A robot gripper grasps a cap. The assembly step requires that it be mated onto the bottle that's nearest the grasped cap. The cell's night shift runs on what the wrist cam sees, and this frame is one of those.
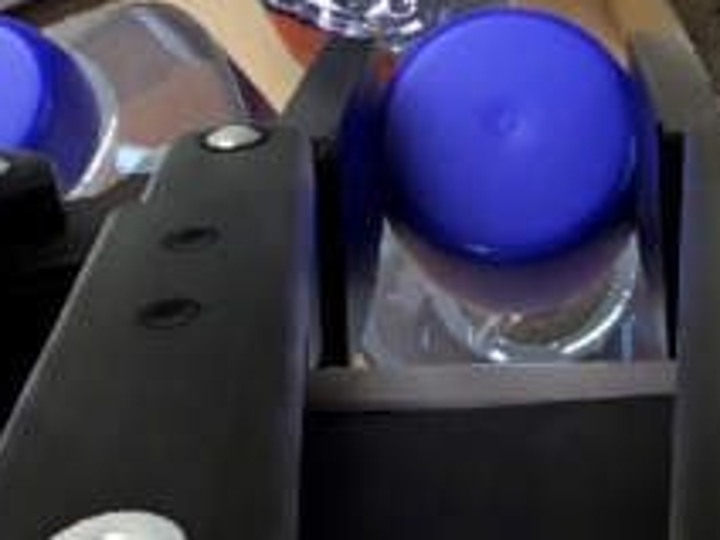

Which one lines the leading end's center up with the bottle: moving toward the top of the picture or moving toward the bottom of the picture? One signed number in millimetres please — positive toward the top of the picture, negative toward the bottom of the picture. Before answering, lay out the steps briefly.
Leading end at x=514, y=190, bottle at x=524, y=232
Gap along the axis ≈ 30.0 mm
Pushed straight on, it lands at x=524, y=232
Its miss has a component of 0.4 px toward the bottom of the picture
Scale that way ≈ 7.37 px/mm
Offset = 0.4 / 7.37 = 0.1 mm
=> 0.1

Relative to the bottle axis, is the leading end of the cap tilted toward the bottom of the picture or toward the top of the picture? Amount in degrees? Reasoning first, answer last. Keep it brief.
Leading end at x=514, y=190
20 mm back along its center line: x=508, y=129
If it were straight, that would be at x=505, y=152
The difference has a component of 23.4 px toward the top of the picture
At about 9.51 px/mm, that's 23.4 / 9.51 = 2.5 mm
Its rear end leans asin(2.5 / 20) = 7° that way, so its leading end points toward the bottom of the picture
=> down, 7°
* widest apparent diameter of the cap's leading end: 243 px
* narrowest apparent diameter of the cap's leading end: 241 px
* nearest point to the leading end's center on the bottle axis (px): x=515, y=190
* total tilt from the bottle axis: 7°
